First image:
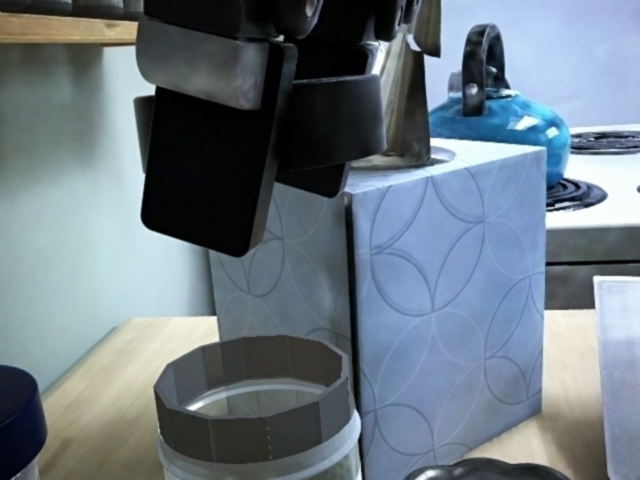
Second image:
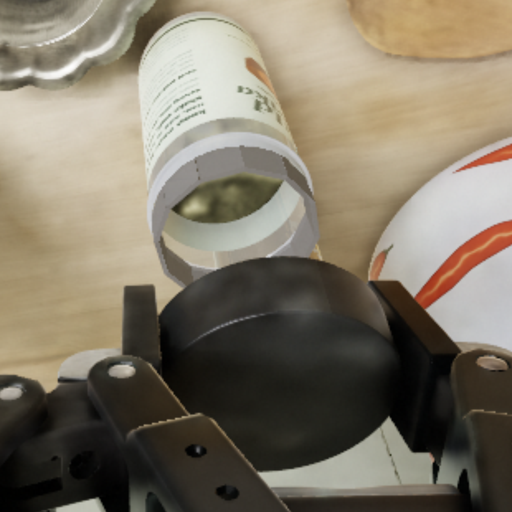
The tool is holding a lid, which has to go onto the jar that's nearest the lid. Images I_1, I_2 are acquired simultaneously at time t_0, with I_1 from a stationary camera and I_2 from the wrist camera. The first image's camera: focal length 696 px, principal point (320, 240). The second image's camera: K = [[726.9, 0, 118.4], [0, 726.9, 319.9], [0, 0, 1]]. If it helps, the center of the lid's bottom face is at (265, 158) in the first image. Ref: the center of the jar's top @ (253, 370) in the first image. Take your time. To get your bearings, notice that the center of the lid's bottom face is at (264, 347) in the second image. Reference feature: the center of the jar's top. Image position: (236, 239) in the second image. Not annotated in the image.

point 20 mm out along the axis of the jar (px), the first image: (244, 289)
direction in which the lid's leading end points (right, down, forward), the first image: [0.09, 0.97, 0.23]
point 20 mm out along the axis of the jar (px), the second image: (247, 286)
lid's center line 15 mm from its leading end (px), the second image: (275, 400)
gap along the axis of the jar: 49.0 mm
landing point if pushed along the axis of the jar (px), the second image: (233, 217)
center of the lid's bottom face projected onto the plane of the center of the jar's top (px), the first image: (285, 369)
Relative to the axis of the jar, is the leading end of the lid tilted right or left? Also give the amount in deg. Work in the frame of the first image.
right, 1 deg
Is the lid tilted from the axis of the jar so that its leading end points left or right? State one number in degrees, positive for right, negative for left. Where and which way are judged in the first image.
1
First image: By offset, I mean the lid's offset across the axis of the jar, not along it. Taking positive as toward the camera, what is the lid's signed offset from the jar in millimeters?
+1.7 mm
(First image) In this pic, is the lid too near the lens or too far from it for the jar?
Too near
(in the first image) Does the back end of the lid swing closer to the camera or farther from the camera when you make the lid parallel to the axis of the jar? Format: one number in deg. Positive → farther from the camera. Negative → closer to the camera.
-1
